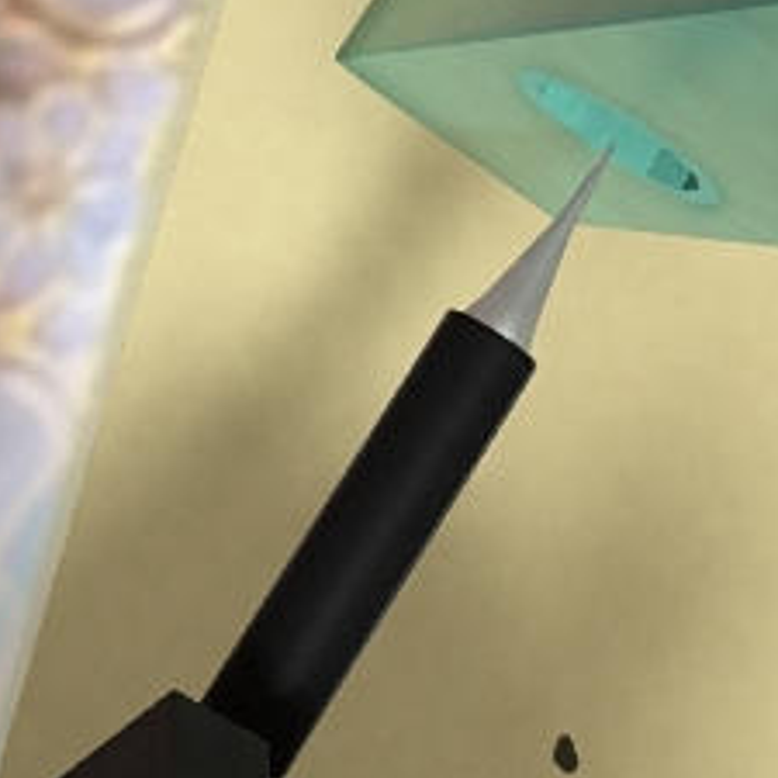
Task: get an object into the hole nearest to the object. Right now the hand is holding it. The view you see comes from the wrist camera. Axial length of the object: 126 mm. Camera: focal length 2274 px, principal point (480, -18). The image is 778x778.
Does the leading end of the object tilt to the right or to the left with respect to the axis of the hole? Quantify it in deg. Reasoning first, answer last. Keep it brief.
Leading end at (616, 140)
30 mm back along its center line: (348, 568)
If it were straight, that would be at (345, 567)
The difference has a component of 3.0 px to the right
At about 17.24 px/mm, that's 3.0 / 17.24 = 0.2 mm
Its rear end leans asin(0.2 / 30) = 0° that way
Final answer: 0 degrees

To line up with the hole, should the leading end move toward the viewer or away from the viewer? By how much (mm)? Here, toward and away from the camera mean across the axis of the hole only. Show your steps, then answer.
Leading end at (616, 140), hole at (617, 137)
Gap along the axis ≈ 0.8 mm
Pushed straight in, it lands at (623, 129)
Its miss has a component of 10.2 px toward the viewer
Scale that way ≈ 3.3 px/mm
Offset = 10.2 / 3.3 = 3.1 mm
Final answer: away, 3.1 mm
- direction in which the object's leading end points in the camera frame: [0.53, -0.81, 0.23]
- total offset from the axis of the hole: 3.1 mm
